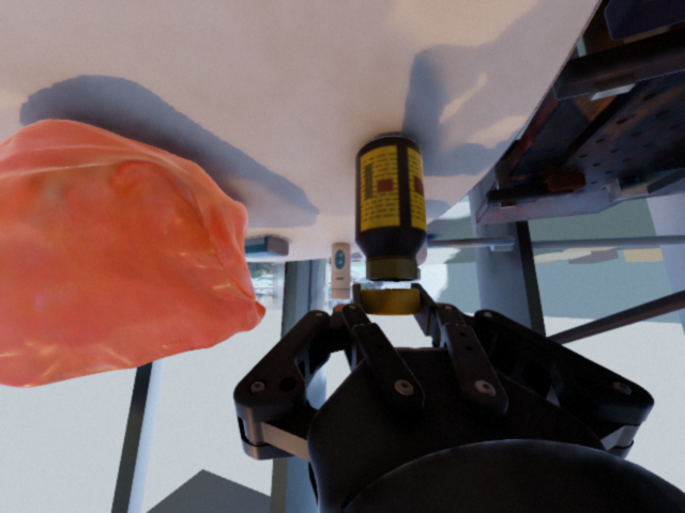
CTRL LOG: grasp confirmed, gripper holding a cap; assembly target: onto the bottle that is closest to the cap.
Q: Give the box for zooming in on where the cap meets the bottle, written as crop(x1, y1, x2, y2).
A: crop(340, 230, 450, 340)
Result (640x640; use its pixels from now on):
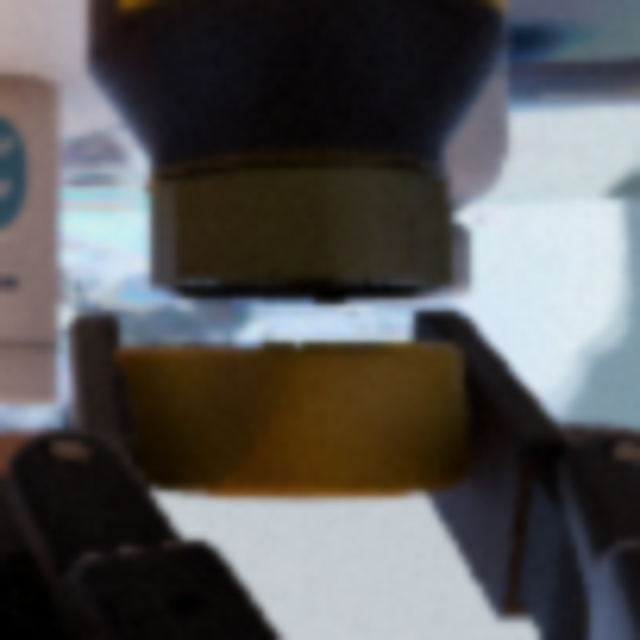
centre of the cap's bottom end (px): (280, 342)
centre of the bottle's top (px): (298, 293)
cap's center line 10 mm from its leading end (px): (282, 425)
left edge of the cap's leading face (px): (109, 342)
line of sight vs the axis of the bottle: 85°
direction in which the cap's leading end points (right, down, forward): [0.00, -0.99, 0.14]

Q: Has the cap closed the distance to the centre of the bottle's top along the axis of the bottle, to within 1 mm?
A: no
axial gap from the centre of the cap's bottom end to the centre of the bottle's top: 6.0 mm
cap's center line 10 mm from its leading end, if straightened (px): (282, 425)

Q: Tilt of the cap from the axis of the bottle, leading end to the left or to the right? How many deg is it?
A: 0°

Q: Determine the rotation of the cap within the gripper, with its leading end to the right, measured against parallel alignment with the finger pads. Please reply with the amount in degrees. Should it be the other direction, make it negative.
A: 0
